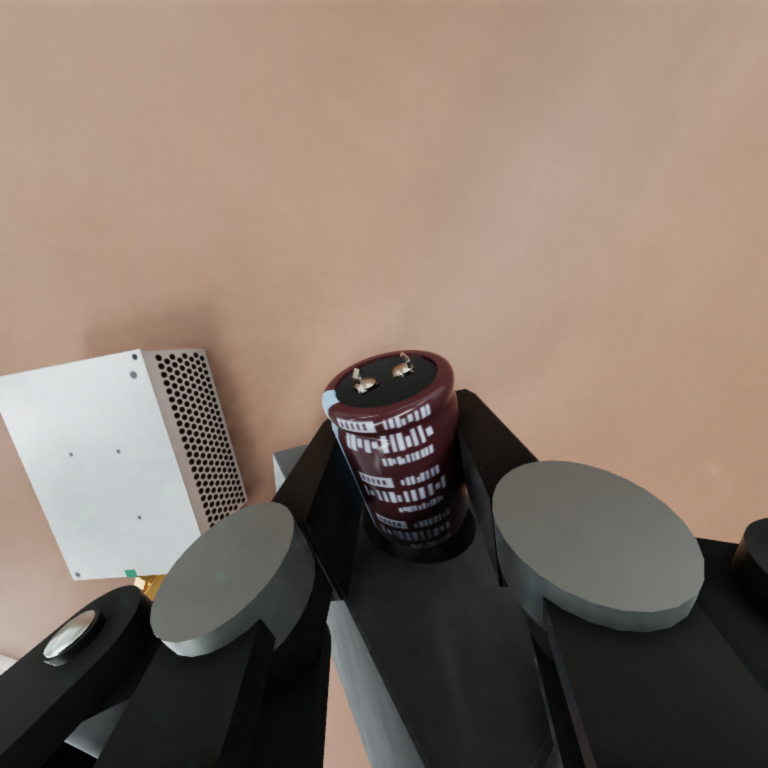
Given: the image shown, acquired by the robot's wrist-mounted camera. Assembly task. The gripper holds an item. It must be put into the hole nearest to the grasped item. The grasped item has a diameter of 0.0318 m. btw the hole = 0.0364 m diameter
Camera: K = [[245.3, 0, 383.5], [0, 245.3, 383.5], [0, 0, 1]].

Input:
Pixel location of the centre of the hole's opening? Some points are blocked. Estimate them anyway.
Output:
(417, 514)
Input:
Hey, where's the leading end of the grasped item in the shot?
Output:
(417, 498)
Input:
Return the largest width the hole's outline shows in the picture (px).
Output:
115 px
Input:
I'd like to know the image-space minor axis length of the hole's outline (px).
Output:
79 px
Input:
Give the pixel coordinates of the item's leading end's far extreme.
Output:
(415, 461)
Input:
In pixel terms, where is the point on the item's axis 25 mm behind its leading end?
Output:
(402, 441)
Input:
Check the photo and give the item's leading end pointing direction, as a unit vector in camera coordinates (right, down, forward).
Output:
[0.24, 0.85, 0.47]
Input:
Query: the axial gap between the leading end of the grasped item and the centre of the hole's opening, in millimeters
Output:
5.8 mm
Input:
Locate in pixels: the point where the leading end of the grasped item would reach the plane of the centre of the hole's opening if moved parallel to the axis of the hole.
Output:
(417, 514)
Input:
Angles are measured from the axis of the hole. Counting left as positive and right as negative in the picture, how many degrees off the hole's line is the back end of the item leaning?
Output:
10.3°
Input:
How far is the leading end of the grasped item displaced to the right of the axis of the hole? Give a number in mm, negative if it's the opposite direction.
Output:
+0.1
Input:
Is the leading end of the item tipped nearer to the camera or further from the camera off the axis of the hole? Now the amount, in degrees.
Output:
Further, 20.5°
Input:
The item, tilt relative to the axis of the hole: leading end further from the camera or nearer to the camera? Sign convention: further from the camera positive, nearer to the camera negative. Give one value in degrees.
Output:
+20.5
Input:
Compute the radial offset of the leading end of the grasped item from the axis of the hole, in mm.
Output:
0.2 mm
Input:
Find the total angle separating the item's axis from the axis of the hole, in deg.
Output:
22.8°
